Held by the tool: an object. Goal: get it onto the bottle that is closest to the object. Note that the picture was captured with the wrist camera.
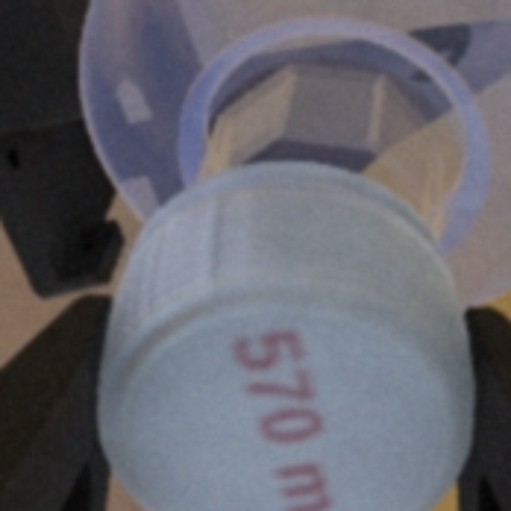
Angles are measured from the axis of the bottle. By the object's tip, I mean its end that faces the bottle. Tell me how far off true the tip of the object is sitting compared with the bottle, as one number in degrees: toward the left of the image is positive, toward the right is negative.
7°
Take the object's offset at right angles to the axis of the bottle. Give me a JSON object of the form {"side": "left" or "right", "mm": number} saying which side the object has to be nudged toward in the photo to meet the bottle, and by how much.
{"side": "right", "mm": 1.7}
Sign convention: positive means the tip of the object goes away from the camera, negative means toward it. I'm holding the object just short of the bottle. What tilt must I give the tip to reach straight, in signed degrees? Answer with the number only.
3
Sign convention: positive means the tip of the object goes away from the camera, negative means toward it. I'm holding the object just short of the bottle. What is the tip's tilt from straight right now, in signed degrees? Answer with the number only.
-3
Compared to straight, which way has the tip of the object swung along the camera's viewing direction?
Toward the camera
